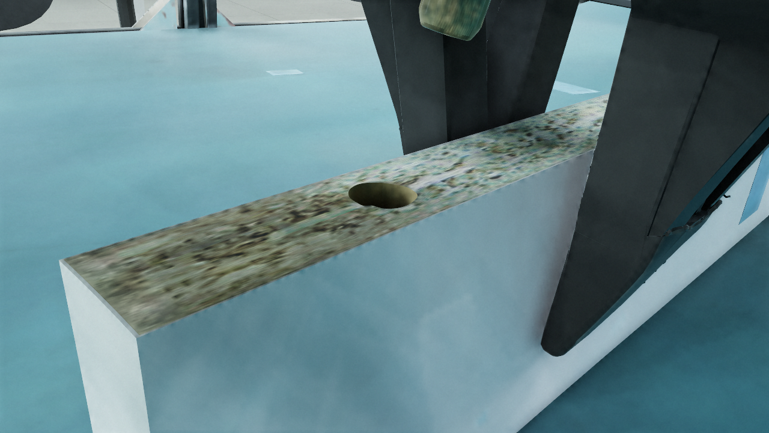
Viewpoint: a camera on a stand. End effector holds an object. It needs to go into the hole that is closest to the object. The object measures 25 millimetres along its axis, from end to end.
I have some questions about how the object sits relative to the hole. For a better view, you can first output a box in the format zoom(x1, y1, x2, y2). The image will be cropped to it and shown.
zoom(290, 0, 590, 300)
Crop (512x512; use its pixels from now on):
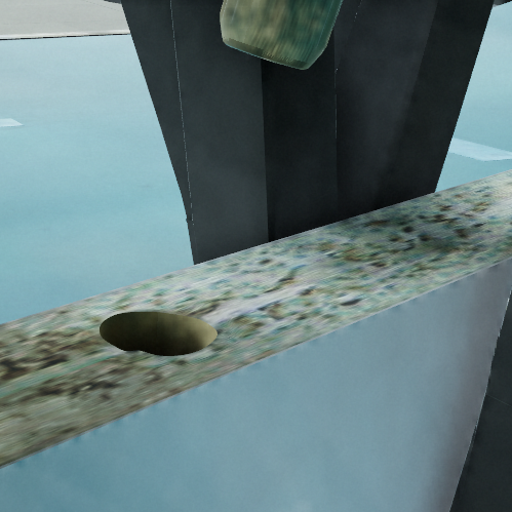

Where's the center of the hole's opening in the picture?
(158, 332)

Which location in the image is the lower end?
(264, 58)

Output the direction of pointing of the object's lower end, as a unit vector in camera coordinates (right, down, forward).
[-0.29, 0.90, 0.33]

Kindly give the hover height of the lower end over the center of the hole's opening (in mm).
18

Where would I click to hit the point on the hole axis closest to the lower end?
(177, 69)

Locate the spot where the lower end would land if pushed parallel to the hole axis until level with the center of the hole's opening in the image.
(239, 305)

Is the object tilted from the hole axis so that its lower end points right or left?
left

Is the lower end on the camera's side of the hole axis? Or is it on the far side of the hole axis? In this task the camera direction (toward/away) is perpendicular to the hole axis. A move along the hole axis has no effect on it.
far side

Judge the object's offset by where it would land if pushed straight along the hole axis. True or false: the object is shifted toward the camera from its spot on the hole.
False

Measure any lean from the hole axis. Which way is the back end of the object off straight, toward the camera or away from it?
Away from the camera, by 7°.

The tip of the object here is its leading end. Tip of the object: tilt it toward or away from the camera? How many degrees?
Away, 7°

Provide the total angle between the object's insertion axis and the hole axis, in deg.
14
